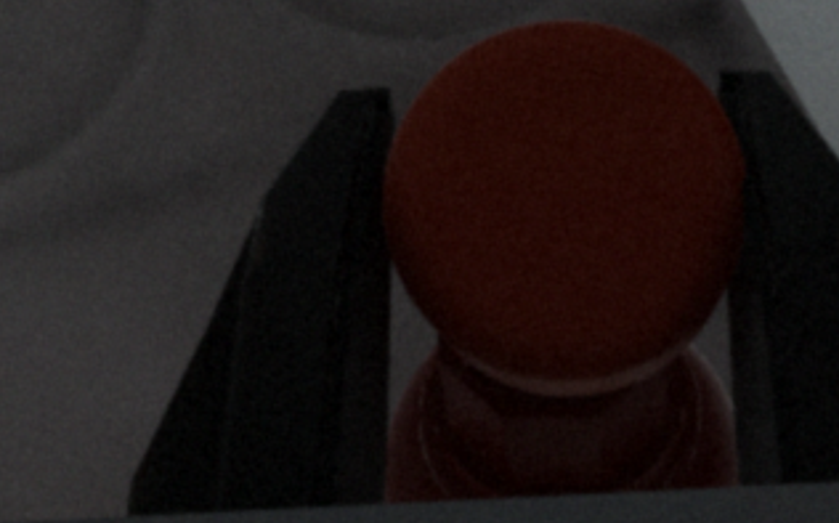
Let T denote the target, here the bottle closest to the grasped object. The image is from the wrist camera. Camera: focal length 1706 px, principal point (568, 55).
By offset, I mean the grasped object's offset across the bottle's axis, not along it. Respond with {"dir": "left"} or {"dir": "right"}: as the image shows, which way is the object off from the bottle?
{"dir": "right"}

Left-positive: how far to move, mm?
2.1 mm

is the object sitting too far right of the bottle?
yes

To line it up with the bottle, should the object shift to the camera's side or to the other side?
the other side

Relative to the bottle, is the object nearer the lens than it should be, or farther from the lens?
Nearer

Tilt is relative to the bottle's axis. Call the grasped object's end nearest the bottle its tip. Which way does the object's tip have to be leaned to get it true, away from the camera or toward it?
Toward

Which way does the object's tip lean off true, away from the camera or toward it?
Away
